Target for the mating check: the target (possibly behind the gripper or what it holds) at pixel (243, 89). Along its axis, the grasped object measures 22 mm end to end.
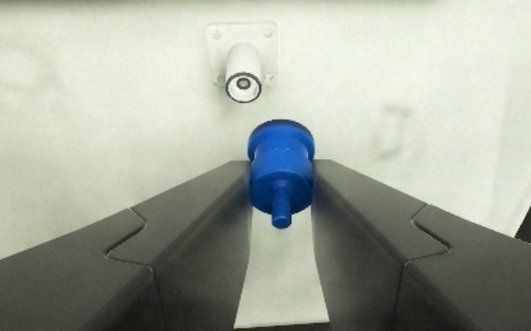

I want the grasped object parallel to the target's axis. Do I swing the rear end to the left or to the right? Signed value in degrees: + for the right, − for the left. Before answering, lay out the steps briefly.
Leading end at (281, 144)
20 mm back along its center line: (281, 214)
If it were straight, that would be at (287, 213)
The difference has a component of 6.1 px to the left
At about 5.46 px/mm, that's 6.1 / 5.46 = 1.1 mm
Its rear end leans asin(1.1 / 20) = 3° that way, so its leading end points to the right
So: 3
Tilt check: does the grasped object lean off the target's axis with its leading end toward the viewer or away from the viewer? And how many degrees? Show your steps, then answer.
Leading end at (281, 144)
20 mm back along its center line: (281, 214)
If it were straight, that would be at (287, 213)
The difference has a component of 1.0 px away from the viewer
At about 3.64 px/mm, that's 1.0 / 3.64 = 0.3 mm
Its rear end leans asin(0.3 / 20) = 1° that way, so its leading end points toward the viewer
So: toward, 1°
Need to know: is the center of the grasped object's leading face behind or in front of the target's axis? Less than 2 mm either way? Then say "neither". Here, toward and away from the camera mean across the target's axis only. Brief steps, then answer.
Leading end at (281, 144), target at (243, 89)
Gap along the axis ≈ 15.0 mm
Pushed straight on, it lands at (277, 104)
Its miss has a component of 16.3 px away from the viewer
Scale that way ≈ 3.57 px/mm
Offset = 16.3 / 3.57 = 4.6 mm
So: behind
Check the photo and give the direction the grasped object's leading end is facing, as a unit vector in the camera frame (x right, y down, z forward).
[-0.03, -0.68, 0.73]
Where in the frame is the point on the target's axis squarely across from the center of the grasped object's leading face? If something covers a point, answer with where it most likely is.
(243, 128)
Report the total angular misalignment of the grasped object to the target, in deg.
3°
